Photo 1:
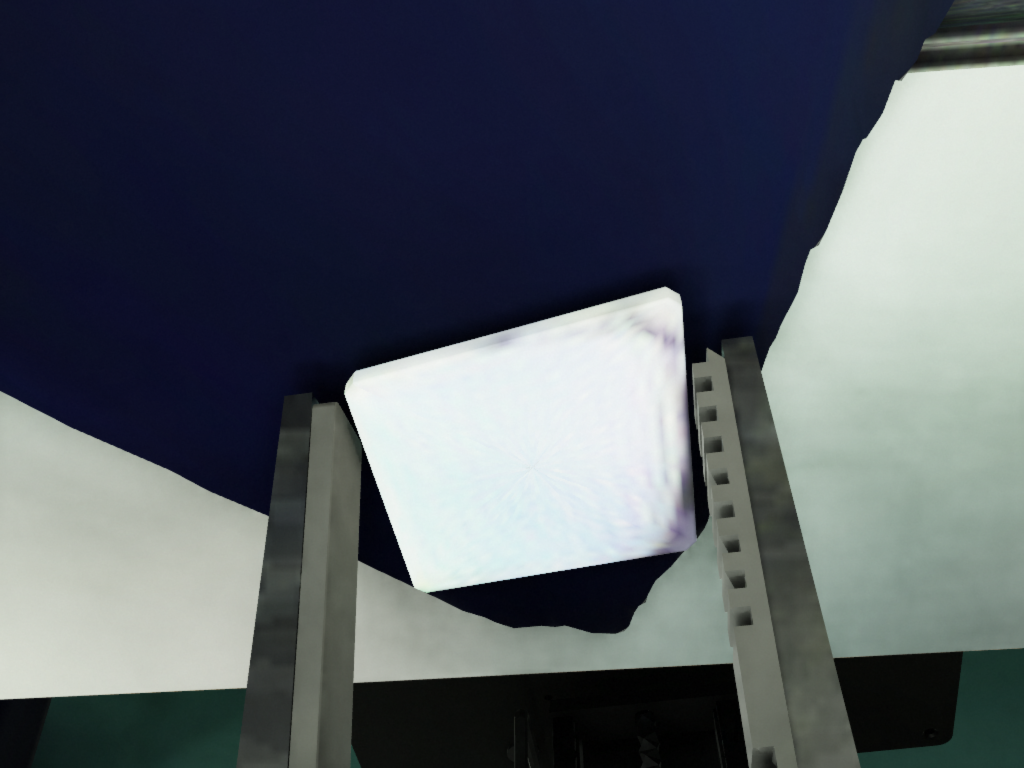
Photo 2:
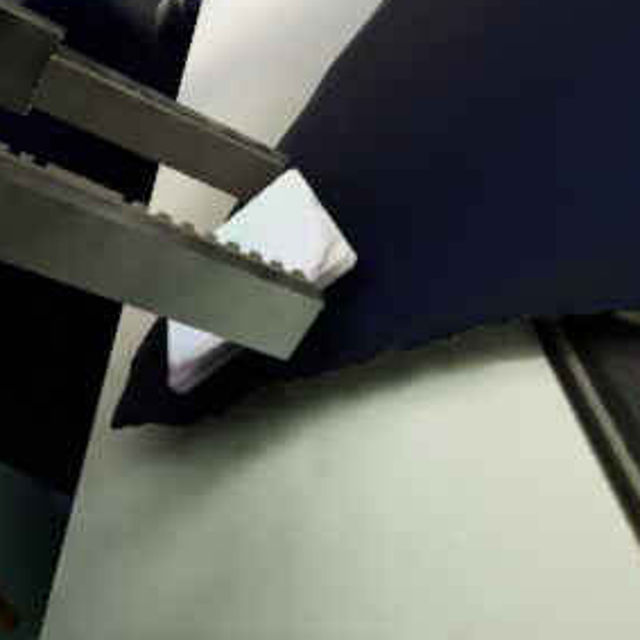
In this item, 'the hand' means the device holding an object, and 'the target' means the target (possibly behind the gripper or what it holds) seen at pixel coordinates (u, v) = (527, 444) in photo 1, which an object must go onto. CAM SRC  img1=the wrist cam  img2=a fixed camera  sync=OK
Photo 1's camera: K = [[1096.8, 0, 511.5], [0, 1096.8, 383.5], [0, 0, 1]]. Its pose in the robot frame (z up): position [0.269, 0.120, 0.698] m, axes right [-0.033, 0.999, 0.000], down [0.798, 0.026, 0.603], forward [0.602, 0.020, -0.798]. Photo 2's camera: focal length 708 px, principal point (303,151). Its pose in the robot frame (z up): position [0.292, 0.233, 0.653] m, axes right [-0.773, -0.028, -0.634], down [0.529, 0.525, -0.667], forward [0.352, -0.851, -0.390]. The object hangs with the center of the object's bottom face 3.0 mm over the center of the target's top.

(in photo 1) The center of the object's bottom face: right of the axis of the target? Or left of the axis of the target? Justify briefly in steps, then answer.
Leading end at (533,447), target at (527,444)
Gap along the axis ≈ 3.0 mm
Pushed straight on, it lands at (533,432)
Its miss has a component of 6.4 px right
Scale that way ≈ 7.52 px/mm
Offset = 6.4 / 7.52 = 0.9 mm
Final answer: Right
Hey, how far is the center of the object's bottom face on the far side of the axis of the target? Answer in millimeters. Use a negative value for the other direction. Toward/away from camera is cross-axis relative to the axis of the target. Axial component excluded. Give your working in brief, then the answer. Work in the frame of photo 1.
Photo 1: leading end at (533,447), target at (527,444)
Photo 2: leading end at (254,271), target at (256,283)
Let g be the gap along the axis, d the offset away from photo 1's camera, and s the offset to the right in photo 1
s ≈ 0.9 mm
In photo 1 it looks 0.3 mm out along the axis: 0.65 g + 0.76 d = 0.3
In photo 2 it looks -1.4 mm across the axis (down is positive): 0.86 d + 0.5 s = -1.4
Solving: g = 3.0 mm, d = -2.2 mm
Final answer: -2.2
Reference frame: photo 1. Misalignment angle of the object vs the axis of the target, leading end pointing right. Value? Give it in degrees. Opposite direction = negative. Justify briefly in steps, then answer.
Leading end at (533,447)
10 mm back along its center line: (535,500)
If it were straight, that would be at (535,499)
The difference has a component of 0.5 px right
At about 8.14 px/mm, that's 0.5 / 8.14 = 0.1 mm
Its rear end leans asin(0.1 / 10) = 1° that way, so its leading end points left
Final answer: -1
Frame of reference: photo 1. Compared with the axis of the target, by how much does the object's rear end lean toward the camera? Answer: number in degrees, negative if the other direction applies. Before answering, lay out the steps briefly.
Leading end at (533,447)
10 mm back along its center line: (535,500)
If it were straight, that would be at (535,499)
The difference has a component of 0.3 px away from the camera
At about 5.97 px/mm, that's 0.3 / 5.97 = 0.1 mm
Its rear end leans asin(0.1 / 10) = 1° that way, so its leading end points toward the camera
Final answer: -1
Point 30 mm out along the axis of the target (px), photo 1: (530,618)
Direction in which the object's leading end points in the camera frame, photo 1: [-0.01, -0.61, 0.80]
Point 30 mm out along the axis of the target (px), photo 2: (149,187)
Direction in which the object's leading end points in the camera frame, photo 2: [0.64, 0.66, 0.39]
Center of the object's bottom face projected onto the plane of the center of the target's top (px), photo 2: (264,280)
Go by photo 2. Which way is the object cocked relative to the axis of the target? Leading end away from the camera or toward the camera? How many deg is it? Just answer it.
0°
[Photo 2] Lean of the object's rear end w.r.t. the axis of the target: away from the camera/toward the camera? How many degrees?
0°
